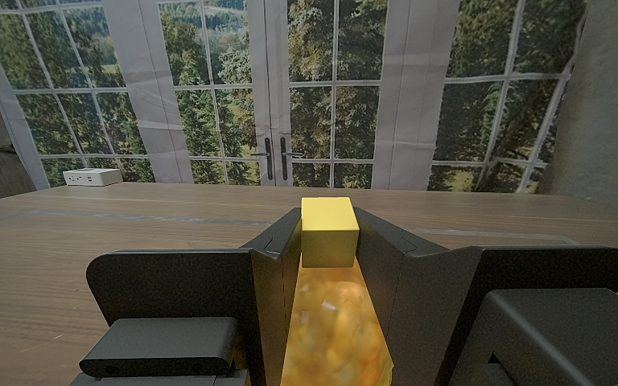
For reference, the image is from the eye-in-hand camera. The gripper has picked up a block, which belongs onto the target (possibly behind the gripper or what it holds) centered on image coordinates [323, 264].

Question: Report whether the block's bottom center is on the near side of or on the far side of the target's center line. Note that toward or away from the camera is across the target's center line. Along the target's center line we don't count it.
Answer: Far side
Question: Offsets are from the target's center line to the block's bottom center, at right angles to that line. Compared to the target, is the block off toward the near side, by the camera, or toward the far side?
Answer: Toward the far side, 6 mm.
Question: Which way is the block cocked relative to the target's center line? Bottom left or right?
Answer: Left
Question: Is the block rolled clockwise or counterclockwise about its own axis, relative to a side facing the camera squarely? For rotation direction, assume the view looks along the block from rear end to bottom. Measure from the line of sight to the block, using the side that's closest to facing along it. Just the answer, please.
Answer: Counterclockwise
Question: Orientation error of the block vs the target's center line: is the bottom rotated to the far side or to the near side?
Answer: Far side
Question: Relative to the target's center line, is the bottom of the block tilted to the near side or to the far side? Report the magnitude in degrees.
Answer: 15 degrees to the far side
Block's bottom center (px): (325, 248)
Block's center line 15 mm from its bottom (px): (326, 227)
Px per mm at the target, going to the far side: 1.2
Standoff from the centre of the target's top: 6 mm
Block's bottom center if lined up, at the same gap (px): (324, 255)
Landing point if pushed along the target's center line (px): (325, 257)
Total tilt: 16 degrees
